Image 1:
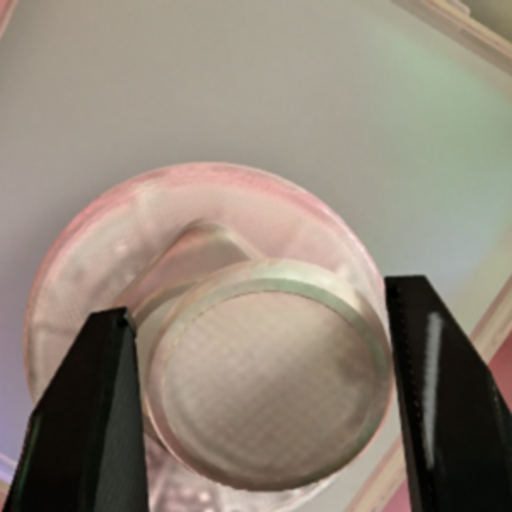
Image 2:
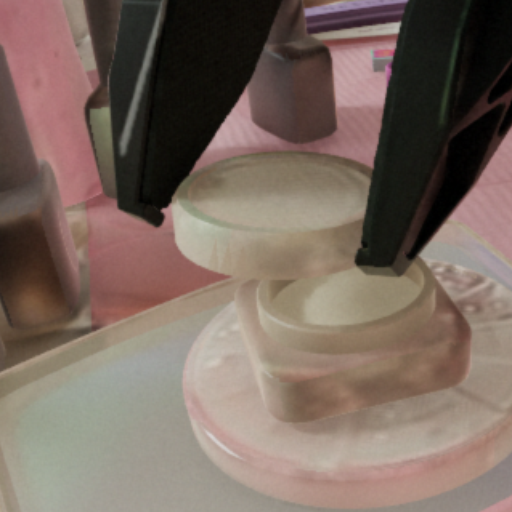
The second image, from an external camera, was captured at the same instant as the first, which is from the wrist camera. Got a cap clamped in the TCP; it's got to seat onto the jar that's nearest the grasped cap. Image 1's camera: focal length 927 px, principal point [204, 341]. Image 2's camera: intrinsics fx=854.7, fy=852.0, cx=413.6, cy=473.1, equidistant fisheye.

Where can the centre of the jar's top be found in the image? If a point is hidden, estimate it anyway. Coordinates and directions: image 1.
[208, 365]
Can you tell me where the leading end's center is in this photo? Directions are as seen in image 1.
[269, 370]
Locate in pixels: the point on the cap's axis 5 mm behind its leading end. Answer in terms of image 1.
[268, 385]
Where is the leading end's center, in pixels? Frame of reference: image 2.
[283, 228]
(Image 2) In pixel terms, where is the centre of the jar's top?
[344, 283]
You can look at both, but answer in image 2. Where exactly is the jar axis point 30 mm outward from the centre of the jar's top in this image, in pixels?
[323, 88]
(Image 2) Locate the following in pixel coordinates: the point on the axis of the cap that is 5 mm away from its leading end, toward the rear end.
[283, 197]
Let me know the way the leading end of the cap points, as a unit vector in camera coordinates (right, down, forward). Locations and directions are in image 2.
[-0.07, 0.73, 0.68]
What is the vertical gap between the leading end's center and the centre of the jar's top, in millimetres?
8.7 mm
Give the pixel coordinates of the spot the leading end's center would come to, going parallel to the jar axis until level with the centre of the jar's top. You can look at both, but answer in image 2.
[291, 279]
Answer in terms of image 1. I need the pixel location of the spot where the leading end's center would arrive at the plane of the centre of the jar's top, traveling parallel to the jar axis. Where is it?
[266, 350]
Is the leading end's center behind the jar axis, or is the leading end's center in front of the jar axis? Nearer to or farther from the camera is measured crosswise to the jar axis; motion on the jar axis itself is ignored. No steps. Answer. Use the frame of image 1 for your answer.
In front
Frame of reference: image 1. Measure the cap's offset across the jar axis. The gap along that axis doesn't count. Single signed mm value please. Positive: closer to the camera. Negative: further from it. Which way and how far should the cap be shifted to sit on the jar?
-1.6
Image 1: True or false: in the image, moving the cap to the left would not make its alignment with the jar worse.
True
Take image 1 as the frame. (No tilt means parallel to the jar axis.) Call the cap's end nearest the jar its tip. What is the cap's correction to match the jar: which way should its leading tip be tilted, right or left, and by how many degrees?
Left, 5.3 degrees
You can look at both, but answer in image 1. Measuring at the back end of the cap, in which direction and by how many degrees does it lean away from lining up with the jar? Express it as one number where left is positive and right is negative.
+5.3°
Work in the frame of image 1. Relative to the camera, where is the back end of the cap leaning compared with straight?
Away from the camera
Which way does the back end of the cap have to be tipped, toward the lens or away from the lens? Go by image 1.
Toward the lens
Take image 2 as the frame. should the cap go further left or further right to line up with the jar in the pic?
further right
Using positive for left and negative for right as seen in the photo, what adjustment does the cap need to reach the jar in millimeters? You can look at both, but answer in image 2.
-7.7 mm
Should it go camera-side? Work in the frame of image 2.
Yes.
